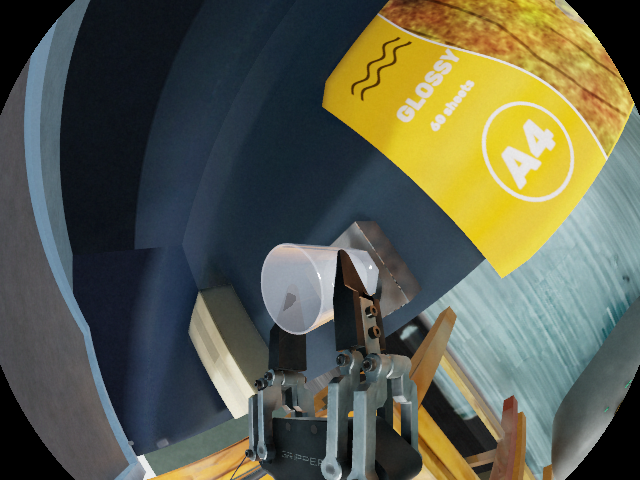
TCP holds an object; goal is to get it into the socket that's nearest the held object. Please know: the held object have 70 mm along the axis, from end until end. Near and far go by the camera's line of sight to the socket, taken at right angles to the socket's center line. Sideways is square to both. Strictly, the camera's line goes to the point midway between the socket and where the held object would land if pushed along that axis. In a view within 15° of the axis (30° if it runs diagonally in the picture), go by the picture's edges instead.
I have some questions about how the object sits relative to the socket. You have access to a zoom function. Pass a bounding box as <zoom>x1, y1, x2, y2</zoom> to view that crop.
<zoom>270, 200, 460, 390</zoom>
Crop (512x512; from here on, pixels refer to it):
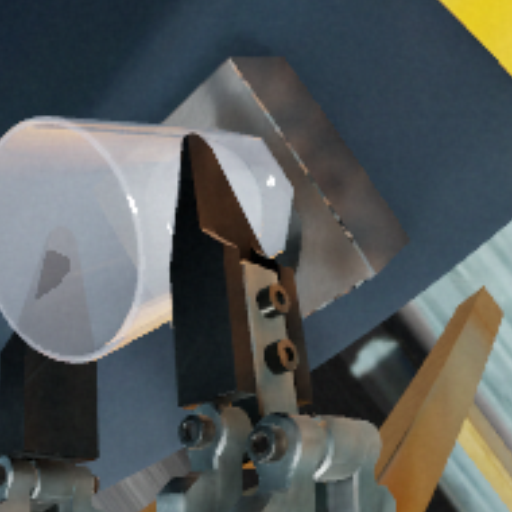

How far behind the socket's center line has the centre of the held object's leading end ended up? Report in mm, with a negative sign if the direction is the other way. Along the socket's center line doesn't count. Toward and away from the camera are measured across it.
-6

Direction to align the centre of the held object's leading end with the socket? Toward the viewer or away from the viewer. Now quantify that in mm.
Away, 6 mm

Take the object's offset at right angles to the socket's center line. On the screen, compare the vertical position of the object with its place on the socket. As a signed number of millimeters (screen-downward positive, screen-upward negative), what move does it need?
+9 mm

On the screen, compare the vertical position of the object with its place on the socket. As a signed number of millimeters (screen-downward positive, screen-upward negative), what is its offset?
-9 mm

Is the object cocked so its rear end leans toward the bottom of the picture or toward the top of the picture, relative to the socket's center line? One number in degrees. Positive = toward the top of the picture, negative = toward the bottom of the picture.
3.6

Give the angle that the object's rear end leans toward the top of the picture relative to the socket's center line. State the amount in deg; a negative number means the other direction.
3.6
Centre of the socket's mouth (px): (232, 234)
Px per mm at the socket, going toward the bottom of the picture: 3.4
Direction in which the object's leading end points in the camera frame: [0.65, -0.01, 0.76]
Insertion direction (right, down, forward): [0.64, -0.07, 0.77]
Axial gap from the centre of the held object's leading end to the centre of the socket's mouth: 4 mm
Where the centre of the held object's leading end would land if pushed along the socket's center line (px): (237, 199)
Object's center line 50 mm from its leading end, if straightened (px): (116, 242)
